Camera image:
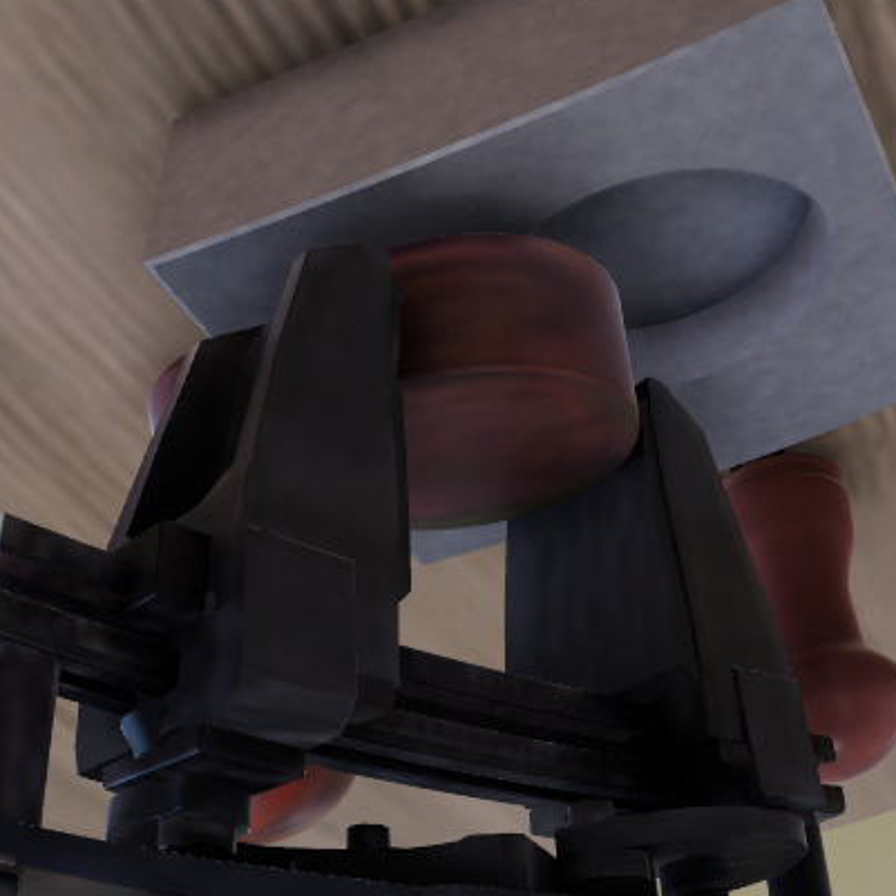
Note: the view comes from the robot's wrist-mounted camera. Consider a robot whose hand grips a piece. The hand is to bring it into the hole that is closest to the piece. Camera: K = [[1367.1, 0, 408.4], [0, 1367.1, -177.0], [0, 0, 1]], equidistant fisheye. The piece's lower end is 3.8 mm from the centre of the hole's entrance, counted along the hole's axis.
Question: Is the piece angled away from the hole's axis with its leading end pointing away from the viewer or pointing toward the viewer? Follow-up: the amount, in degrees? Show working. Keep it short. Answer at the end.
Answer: If it were straight, the piece would be seen about 47° from end-on
It's seen about 54° from end-on
Its tail end leans 54 - 47 = 7° away from the viewer, so its leading end points toward the viewer
Answer: 7 deg toward

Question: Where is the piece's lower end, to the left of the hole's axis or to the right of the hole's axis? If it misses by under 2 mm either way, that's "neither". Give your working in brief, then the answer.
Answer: Leading end at (445, 326), hole at (657, 290)
Gap along the axis ≈ 3.8 mm
Pushed straight in, it lands at (444, 303)
Its miss has a component of 213.8 px to the left
Scale that way ≈ 8.54 px/mm
Offset = 213.8 / 8.54 = 25.0 mm
Answer: left
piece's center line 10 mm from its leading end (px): (448, 398)
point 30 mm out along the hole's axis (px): (697, 491)
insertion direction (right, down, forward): [0.00, -0.44, 0.90]
